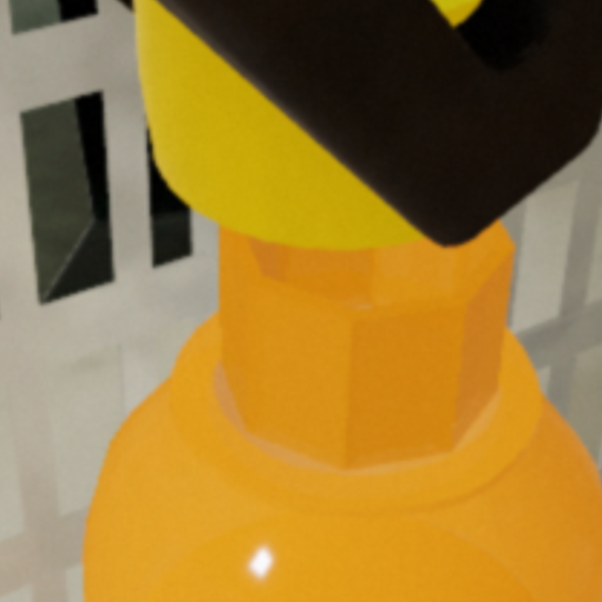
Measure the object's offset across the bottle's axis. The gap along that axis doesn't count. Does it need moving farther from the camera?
Yes.

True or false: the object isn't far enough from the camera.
True

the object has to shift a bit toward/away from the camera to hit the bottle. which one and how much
away, 1 mm

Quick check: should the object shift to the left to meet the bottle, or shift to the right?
It should shift to the right.

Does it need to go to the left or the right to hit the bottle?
right

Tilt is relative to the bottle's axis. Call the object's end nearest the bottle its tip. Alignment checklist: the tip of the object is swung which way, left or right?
right

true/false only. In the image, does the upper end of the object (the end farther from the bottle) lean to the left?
true

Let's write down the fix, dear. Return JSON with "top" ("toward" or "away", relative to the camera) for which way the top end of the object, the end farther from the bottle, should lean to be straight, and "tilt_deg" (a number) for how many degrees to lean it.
{"top": "away", "tilt_deg": 2}

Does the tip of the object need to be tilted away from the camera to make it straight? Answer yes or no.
no
